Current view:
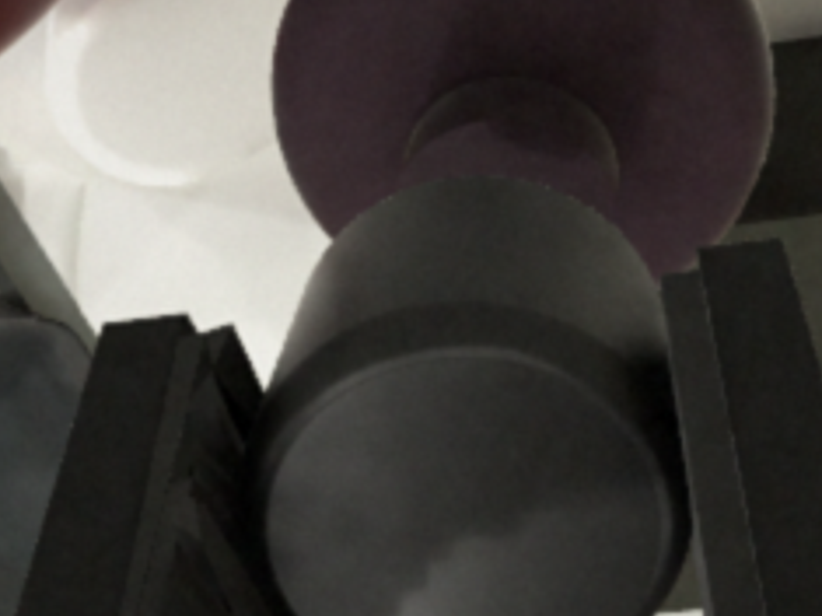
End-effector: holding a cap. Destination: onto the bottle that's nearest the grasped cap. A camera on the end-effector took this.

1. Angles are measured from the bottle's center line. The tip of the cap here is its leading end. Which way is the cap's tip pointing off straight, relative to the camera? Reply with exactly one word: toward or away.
away
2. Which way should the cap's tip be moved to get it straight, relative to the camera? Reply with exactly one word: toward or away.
toward
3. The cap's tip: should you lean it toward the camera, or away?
toward
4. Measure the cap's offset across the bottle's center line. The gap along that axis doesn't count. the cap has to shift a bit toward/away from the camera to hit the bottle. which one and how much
away, 3 mm
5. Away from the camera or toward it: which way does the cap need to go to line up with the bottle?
away
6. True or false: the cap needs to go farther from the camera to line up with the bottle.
True
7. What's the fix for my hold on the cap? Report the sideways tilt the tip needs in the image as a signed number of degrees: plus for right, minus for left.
2°
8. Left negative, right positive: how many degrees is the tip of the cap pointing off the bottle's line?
-2°
